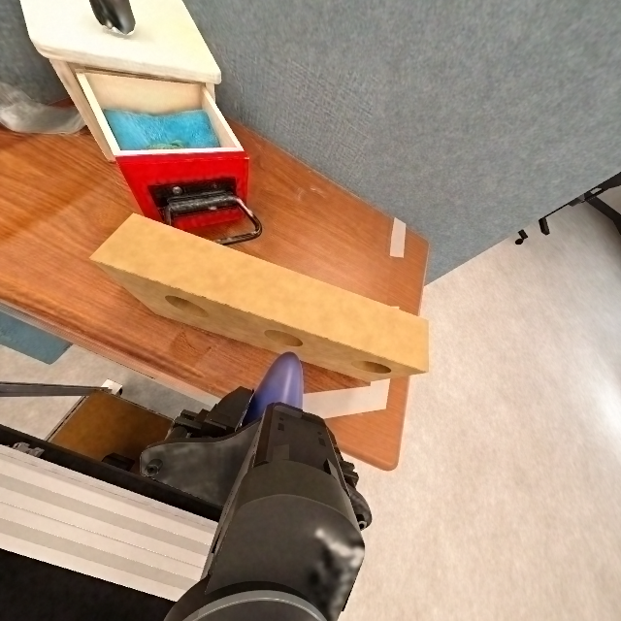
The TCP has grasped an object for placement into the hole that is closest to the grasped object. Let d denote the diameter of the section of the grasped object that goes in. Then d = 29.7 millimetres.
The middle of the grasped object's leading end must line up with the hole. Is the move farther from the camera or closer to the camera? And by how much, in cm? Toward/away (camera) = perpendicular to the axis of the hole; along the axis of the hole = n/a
Unclear from this view: probably between 0.20 cm closer and 1.00 cm farther. A closer look or another angle would help.
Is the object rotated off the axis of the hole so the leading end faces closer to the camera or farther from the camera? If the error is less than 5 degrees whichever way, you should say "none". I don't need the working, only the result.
none
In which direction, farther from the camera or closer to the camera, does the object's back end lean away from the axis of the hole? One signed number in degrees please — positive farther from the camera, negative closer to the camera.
-2
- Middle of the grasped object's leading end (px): (291, 352)
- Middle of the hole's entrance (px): (283, 338)
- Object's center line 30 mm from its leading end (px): (280, 390)
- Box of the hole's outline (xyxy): [264, 329, 302, 346]
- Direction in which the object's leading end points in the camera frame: [0.23, -0.85, 0.47]
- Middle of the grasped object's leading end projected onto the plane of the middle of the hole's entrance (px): (294, 341)
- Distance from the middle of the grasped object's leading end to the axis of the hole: 1.00 cm
